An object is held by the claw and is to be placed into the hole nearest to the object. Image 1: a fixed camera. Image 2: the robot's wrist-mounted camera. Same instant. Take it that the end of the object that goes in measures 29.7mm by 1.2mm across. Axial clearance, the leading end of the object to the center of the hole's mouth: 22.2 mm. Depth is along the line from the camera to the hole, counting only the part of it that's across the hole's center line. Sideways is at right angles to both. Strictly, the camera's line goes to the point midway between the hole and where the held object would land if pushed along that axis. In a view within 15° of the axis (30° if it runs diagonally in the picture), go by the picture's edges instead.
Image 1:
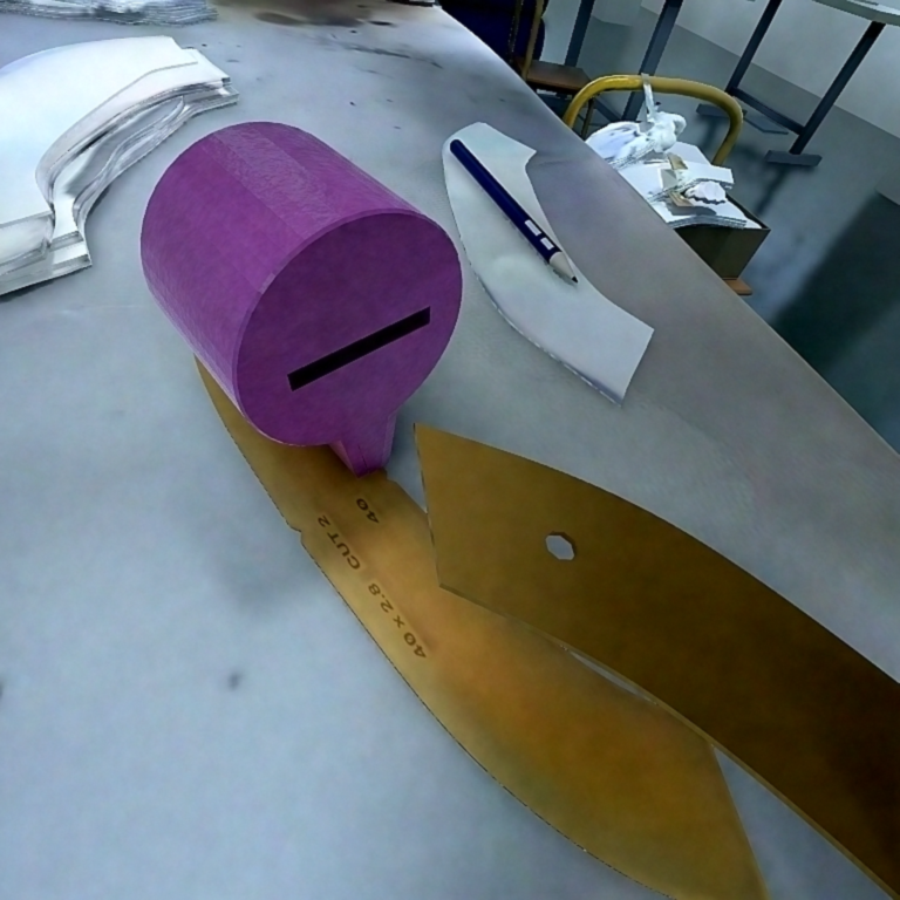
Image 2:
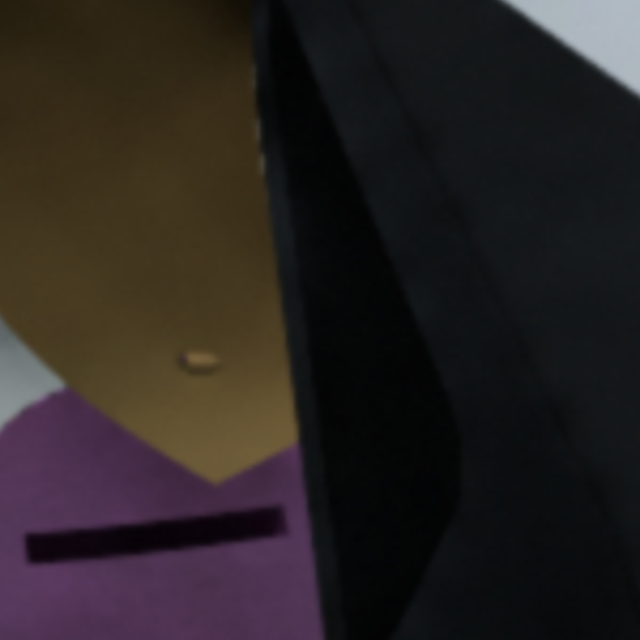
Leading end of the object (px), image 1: (414, 424)
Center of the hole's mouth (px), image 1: (365, 346)
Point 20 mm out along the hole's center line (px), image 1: (430, 409)
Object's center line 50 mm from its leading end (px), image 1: (659, 669)
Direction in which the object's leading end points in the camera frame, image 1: [-0.66, -0.65, 0.37]
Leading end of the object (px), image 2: (215, 480)
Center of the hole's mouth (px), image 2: (157, 536)
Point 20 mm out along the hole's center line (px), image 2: (162, 477)
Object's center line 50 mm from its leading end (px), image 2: (240, 260)
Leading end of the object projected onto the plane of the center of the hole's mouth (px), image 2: (204, 545)
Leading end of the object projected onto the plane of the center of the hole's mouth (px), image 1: (339, 349)

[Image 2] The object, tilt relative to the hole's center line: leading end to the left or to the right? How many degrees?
Right, 1°

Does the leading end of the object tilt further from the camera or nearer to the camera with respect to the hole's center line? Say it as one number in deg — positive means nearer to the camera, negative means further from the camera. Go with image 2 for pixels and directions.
1

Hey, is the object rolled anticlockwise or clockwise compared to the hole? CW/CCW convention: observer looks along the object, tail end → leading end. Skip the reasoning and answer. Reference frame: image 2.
Clockwise

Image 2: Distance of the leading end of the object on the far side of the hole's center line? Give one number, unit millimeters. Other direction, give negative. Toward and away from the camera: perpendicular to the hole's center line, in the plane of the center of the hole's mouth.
-1

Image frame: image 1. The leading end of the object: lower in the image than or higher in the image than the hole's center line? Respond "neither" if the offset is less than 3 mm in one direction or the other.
Lower

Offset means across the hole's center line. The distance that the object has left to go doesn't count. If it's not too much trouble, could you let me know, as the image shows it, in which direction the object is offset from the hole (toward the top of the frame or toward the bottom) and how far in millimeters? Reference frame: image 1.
Toward the bottom of the frame, 4 mm
